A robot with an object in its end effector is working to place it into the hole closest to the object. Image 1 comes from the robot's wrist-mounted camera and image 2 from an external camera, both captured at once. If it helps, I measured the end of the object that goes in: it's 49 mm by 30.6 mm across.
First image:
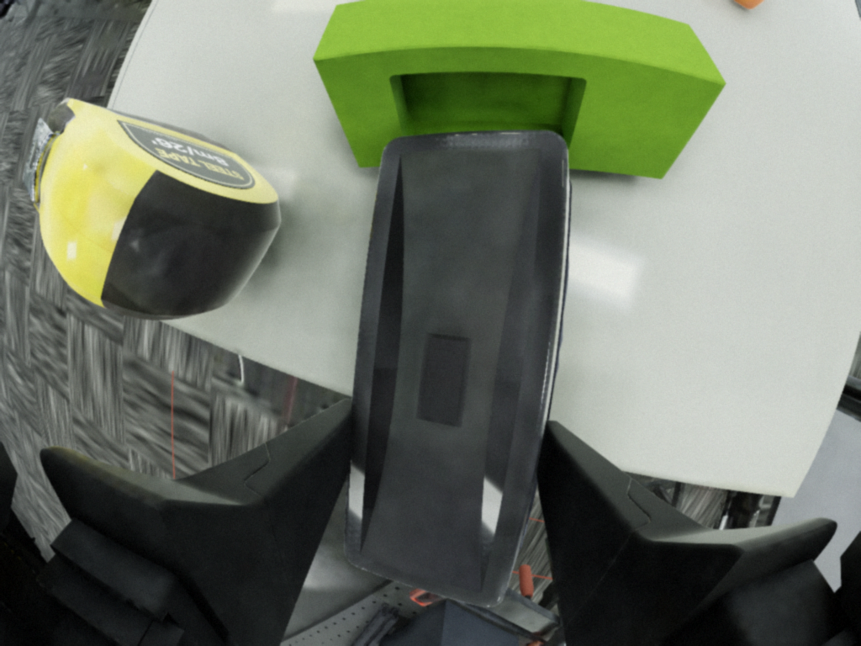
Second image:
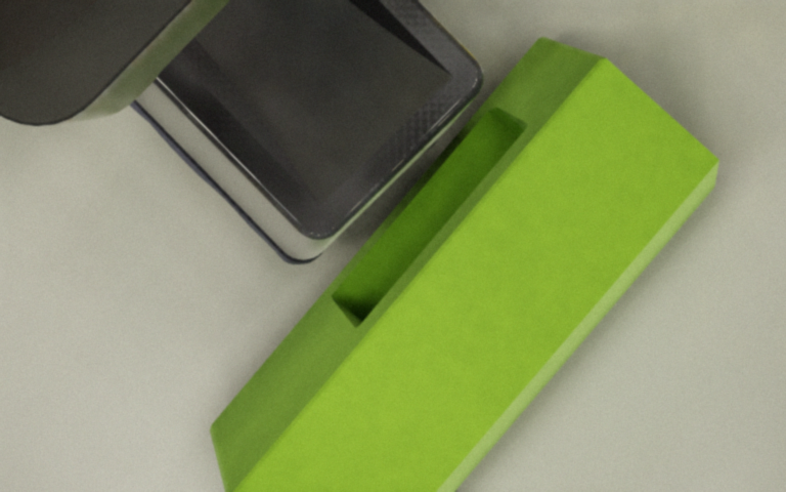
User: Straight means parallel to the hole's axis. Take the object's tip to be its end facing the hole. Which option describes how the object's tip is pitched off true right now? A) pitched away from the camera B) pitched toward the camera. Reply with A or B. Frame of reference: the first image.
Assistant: B
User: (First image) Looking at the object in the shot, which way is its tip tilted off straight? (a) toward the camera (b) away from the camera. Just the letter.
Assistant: a
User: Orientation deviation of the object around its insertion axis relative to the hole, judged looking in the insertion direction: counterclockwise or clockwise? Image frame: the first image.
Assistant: counterclockwise
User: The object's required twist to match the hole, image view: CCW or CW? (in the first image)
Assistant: CW
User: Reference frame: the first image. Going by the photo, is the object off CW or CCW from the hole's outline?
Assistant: It's off 14° CCW.
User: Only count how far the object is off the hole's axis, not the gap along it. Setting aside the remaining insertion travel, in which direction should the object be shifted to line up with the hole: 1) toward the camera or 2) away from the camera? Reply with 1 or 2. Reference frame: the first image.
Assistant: 1
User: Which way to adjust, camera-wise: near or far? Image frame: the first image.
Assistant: Near.
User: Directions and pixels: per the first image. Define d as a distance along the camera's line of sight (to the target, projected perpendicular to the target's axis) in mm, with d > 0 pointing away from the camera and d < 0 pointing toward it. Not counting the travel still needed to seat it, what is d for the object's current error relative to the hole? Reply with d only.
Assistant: 8.9
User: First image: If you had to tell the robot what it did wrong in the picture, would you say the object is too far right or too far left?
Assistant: I'd say it's too far left.
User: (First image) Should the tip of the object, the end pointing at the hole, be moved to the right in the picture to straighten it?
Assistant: No
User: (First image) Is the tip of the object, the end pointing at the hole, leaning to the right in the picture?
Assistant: Yes
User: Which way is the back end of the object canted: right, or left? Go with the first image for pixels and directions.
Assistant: It's canted left.
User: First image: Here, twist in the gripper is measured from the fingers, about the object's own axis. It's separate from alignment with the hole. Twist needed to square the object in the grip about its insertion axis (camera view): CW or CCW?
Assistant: CW
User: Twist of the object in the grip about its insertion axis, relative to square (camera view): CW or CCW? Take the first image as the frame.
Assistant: CCW
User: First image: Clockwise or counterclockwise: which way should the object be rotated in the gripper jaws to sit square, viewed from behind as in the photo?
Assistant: Clockwise
